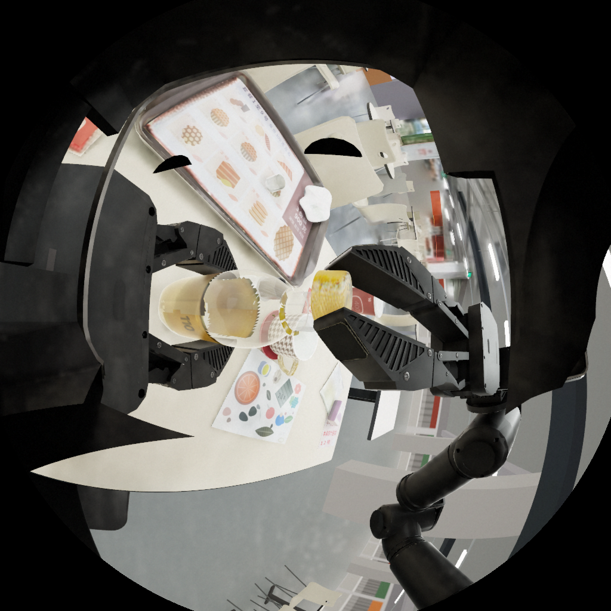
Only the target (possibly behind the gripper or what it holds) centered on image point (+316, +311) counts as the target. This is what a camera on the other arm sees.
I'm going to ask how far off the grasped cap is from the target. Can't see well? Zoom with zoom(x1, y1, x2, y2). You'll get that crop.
zoom(250, 230, 380, 360)
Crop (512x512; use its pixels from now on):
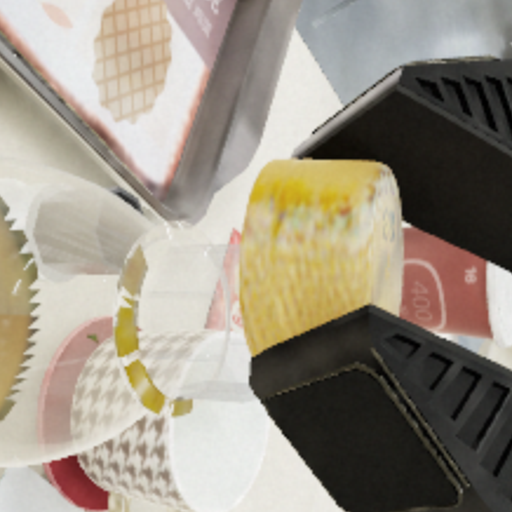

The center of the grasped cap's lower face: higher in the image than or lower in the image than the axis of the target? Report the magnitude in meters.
Higher, 0.008 m
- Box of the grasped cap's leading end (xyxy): [237, 158, 301, 372]
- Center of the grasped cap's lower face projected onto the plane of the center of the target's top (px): x=240, y=266

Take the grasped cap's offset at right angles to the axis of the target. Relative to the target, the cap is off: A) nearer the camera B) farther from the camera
A

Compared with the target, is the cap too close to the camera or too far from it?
Too close

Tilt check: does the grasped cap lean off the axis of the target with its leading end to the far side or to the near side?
Near side

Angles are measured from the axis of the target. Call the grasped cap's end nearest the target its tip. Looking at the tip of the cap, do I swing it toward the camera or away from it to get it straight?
Away
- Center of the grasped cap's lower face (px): x=273, y=266
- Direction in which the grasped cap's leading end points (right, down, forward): [-0.94, -0.05, 0.35]
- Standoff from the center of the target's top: 0.006 m
